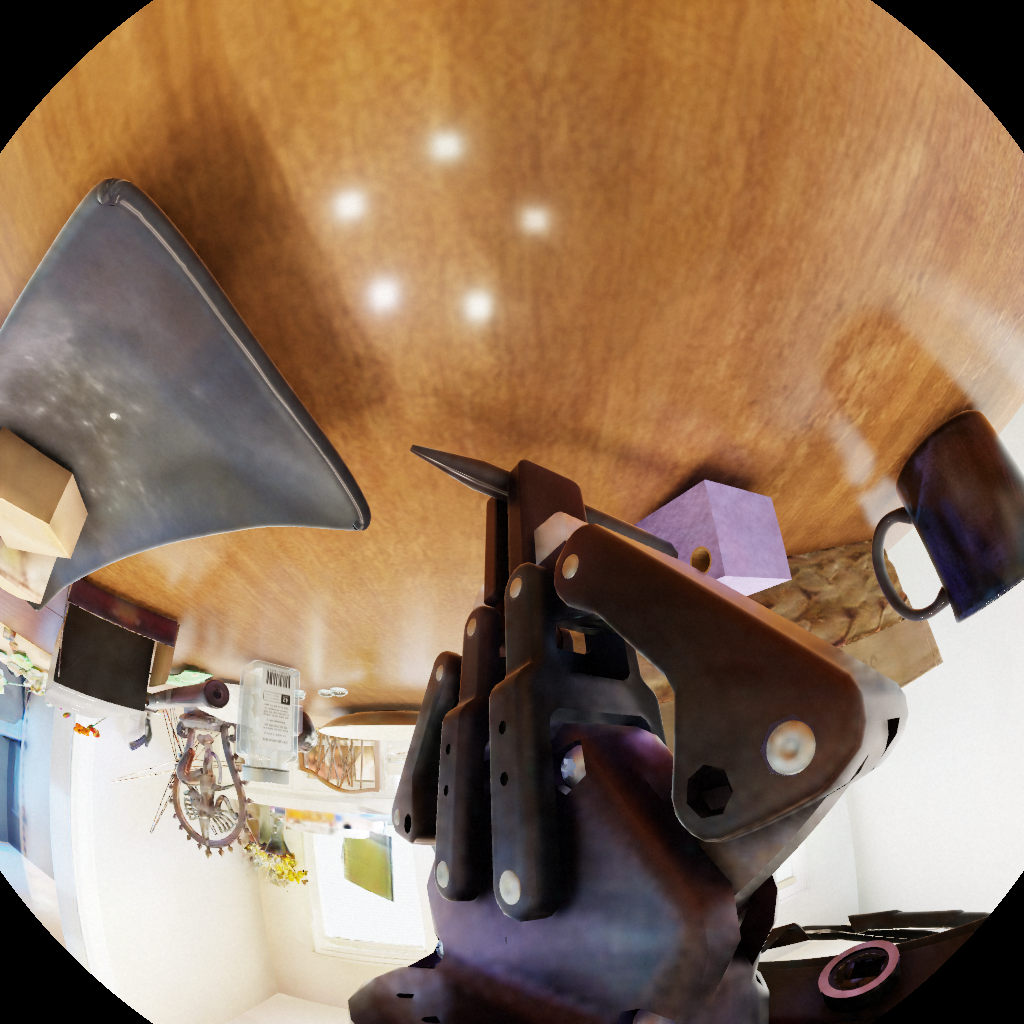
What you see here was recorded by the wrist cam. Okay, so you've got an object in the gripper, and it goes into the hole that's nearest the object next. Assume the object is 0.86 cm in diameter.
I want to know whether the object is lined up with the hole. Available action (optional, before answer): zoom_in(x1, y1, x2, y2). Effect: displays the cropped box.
zoom_in(590, 470, 720, 600)
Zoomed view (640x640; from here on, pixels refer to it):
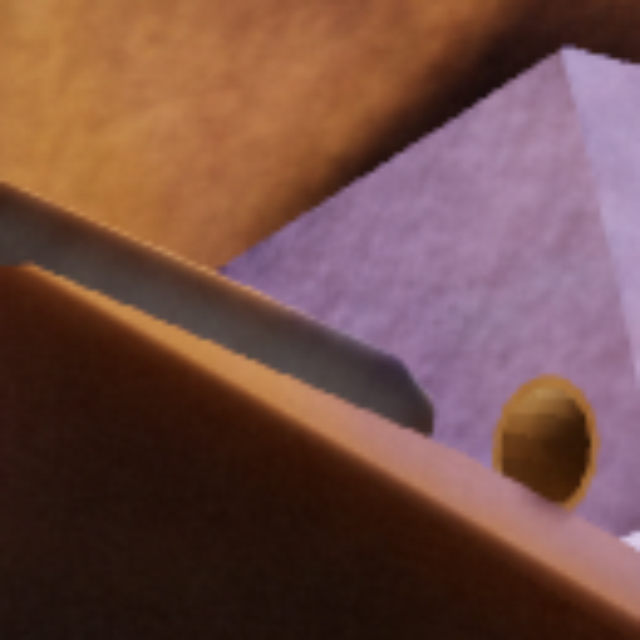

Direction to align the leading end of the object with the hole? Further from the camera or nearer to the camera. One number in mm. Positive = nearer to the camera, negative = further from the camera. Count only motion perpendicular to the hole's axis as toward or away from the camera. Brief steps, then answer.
Leading end at (409, 424), hole at (544, 449)
Gap along the axis ≈ 8.1 mm
Pushed straight in, it lands at (482, 430)
Its miss has a component of 63.1 px further from the camera
Scale that way ≈ 9.14 px/mm
Offset = 63.1 / 9.14 = 6.9 mm
=> 6.9

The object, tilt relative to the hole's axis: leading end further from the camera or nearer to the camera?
further

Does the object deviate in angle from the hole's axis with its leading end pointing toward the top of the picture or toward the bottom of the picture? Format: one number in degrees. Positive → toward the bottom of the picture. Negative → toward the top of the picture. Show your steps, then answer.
Leading end at (409, 424)
30 mm back along its center line: (124, 303)
If it were straight, that would be at (92, 392)
The difference has a component of 91.8 px toward the top of the picture
At about 14.73 px/mm, that's 91.8 / 14.73 = 6.2 mm
Its tail end leans asin(6.2 / 30) = 12° that way, so its leading end points toward the bottom of the picture
=> 12

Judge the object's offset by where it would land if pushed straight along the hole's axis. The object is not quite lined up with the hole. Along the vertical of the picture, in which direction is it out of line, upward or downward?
Upward

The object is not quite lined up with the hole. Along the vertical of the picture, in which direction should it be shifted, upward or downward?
Downward
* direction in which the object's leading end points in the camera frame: [0.86, 0.33, 0.40]
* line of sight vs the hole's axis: 43°
